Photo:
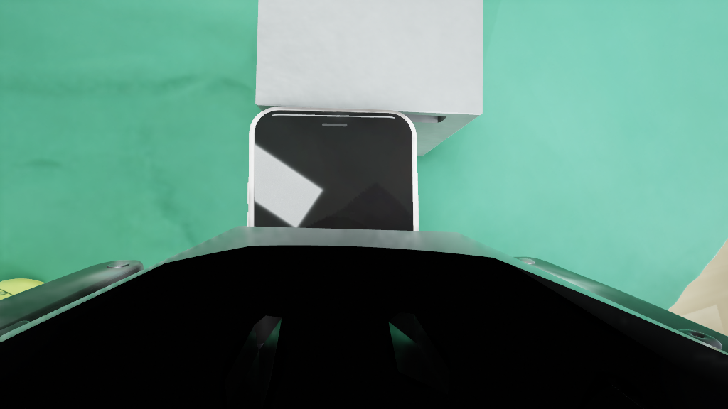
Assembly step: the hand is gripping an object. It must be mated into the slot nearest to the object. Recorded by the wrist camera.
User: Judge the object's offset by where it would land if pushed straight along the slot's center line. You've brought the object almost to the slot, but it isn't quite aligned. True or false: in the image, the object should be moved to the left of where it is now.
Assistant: False
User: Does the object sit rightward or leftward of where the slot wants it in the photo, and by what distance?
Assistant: Leftward, 16 mm
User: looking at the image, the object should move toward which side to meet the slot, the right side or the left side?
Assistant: the right side
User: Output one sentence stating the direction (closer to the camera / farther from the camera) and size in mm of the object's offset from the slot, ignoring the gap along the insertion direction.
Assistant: The object is 11 mm closer to the camera.
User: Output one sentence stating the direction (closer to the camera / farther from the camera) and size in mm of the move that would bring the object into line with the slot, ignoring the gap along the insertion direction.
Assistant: Move it 11 mm farther from the camera.
